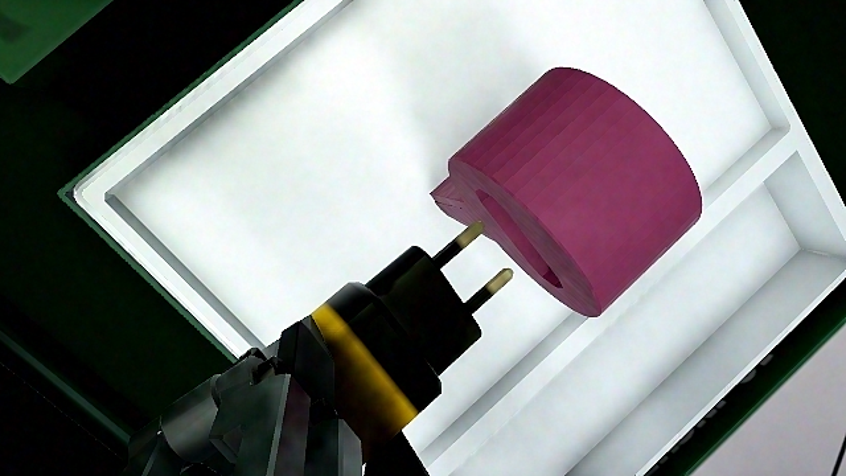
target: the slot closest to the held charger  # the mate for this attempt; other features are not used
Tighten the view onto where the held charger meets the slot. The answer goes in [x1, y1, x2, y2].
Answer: [320, 80, 650, 410]
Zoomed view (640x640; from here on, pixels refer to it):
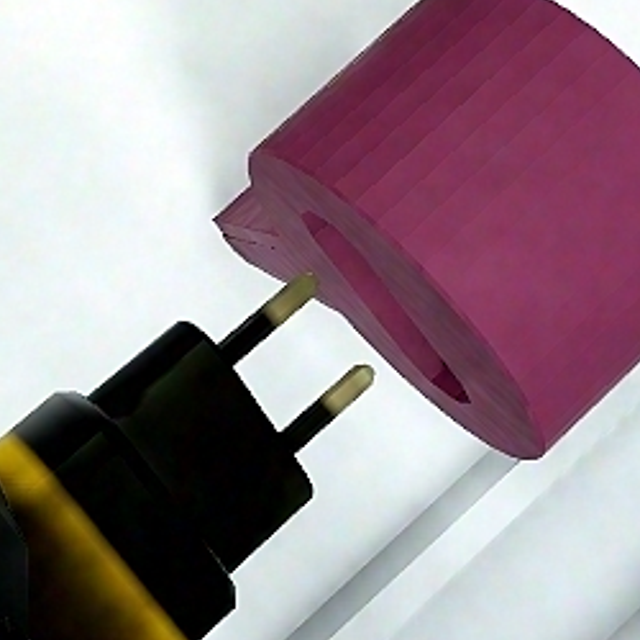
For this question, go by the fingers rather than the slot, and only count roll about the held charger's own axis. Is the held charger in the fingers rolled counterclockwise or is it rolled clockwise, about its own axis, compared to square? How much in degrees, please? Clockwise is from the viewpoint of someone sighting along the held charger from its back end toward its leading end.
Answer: clockwise, 6 deg
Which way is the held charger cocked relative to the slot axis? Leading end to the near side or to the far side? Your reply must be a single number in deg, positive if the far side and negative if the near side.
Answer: 7
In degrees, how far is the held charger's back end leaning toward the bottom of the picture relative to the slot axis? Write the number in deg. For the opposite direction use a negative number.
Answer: -1
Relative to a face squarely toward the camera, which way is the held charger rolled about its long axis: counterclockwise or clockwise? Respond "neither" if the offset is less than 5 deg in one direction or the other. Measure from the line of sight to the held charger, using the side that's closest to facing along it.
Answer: clockwise
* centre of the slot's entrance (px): (385, 309)
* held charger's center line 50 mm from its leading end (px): (87, 549)
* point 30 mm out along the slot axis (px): (239, 445)
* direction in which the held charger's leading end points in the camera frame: [0.75, -0.63, 0.22]
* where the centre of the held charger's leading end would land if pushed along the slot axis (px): (373, 296)
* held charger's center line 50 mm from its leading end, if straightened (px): (94, 554)
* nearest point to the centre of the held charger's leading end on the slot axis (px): (355, 337)
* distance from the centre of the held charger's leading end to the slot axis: 2.6 mm
